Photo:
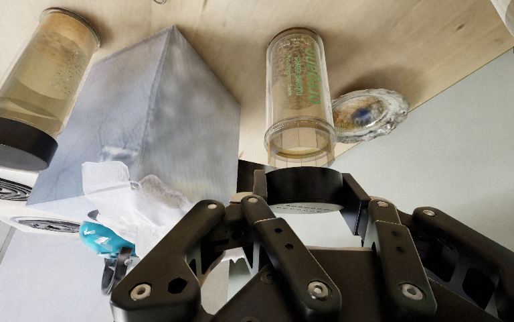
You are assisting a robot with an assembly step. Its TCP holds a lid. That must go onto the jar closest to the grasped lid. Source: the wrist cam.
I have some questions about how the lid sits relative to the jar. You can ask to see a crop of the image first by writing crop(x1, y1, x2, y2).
crop(210, 100, 350, 240)
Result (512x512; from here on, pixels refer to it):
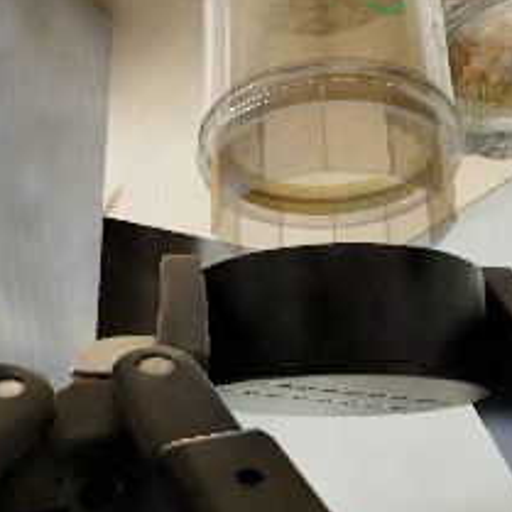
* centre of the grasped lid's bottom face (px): (332, 284)
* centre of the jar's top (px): (331, 227)
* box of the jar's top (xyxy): [211, 168, 457, 274]
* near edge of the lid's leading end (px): (330, 242)
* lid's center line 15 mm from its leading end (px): (336, 370)
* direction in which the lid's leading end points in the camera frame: [0.01, -0.95, 0.32]

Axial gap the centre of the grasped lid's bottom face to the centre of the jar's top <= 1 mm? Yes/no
no
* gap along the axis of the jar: 11.3 mm
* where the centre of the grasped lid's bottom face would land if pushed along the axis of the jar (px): (329, 226)

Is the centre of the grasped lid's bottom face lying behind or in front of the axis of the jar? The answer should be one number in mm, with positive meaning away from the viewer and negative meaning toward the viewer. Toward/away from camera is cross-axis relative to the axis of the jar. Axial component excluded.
-0.3

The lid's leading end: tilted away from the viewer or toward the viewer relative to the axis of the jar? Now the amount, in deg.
toward, 8°

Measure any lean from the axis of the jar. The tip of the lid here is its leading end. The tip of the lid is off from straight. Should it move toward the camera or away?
away
